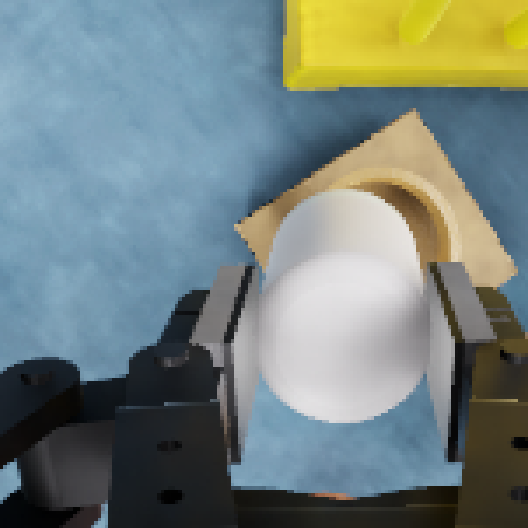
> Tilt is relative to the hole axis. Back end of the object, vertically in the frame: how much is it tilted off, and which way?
12.7°, down
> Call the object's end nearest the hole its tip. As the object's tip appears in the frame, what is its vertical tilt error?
Tip tilted up
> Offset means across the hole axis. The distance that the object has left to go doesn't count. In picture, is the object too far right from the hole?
No
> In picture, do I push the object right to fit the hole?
Yes
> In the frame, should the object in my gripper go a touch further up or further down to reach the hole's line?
up
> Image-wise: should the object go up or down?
Up
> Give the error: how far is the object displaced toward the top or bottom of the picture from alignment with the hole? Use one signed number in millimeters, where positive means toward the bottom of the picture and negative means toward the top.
+3.2 mm
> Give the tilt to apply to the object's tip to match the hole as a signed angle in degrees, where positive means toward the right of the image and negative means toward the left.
-4.6°
